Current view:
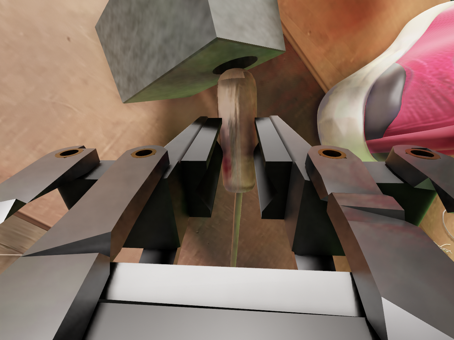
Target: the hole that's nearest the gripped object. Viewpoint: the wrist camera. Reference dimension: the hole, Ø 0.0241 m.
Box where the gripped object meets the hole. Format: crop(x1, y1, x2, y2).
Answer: crop(170, 50, 370, 250)
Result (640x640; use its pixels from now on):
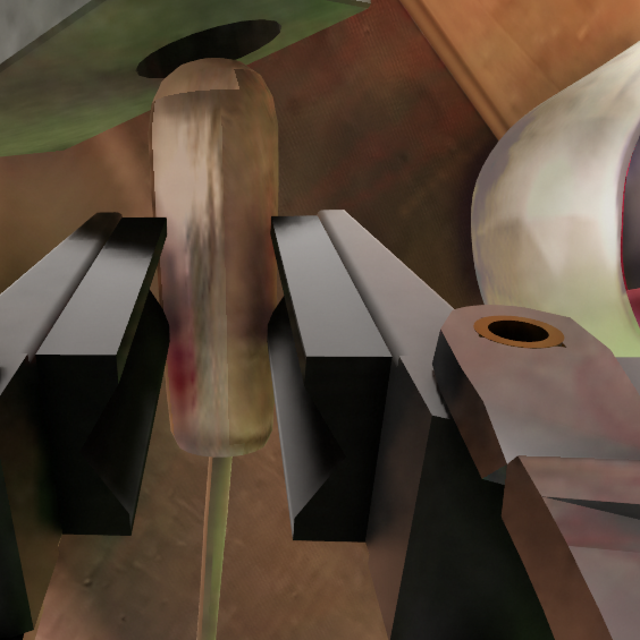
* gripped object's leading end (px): (210, 62)
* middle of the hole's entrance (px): (207, 51)
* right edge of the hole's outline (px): (281, 28)
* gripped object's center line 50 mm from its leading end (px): (219, 353)
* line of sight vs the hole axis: 77°
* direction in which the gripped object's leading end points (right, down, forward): [-0.04, -0.97, -0.25]
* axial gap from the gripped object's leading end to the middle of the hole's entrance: 1.0 mm
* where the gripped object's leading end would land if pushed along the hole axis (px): (209, 56)
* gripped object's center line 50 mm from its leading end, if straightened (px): (275, 346)
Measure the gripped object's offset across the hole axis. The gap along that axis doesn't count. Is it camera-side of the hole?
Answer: No.
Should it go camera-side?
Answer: Yes.
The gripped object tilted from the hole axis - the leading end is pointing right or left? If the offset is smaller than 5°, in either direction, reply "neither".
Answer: right
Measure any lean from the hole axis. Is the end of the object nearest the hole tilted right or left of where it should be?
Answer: right
